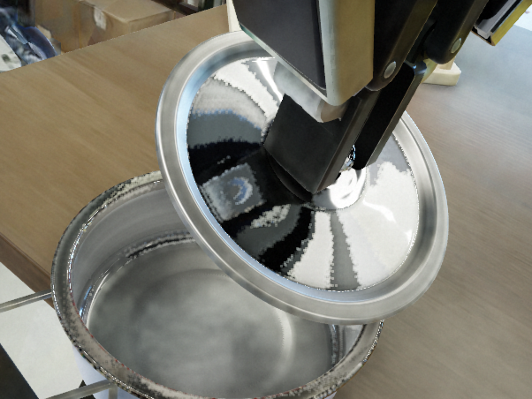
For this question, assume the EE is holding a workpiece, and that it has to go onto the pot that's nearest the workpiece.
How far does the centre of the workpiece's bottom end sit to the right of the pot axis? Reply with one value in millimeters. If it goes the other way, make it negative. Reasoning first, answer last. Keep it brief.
Lower end at (309, 163), pot at (223, 263)
Gap along the axis ≈ 29.8 mm
Pushed straight on, it lands at (290, 236)
Its miss has a component of 59.9 px to the right
Scale that way ≈ 3.17 px/mm
Offset = 59.9 / 3.17 = 18.9 mm
=> 18.9

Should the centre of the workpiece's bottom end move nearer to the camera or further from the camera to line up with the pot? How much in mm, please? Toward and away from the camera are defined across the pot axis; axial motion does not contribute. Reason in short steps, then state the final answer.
Lower end at (309, 163), pot at (223, 263)
Gap along the axis ≈ 29.8 mm
Pushed straight on, it lands at (290, 236)
Its miss has a component of 41.6 px further from the camera
Scale that way ≈ 2.17 px/mm
Offset = 41.6 / 2.17 = 19.2 mm
=> Nearer, 19.2 mm

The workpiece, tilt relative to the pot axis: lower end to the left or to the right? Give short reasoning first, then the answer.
Lower end at (309, 163)
10 mm back along its center line: (327, 146)
If it were straight, that would be at (317, 135)
The difference has a component of 12.0 px to the right
At about 3.45 px/mm, that's 12.0 / 3.45 = 3.5 mm
Its back end leans asin(3.5 / 10) = 20° that way, so its lower end points to the left
=> Left

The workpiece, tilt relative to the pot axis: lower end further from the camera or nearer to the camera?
Further

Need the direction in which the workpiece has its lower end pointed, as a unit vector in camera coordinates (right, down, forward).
[-0.43, 0.51, 0.74]

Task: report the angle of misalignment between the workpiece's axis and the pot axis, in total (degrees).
27°
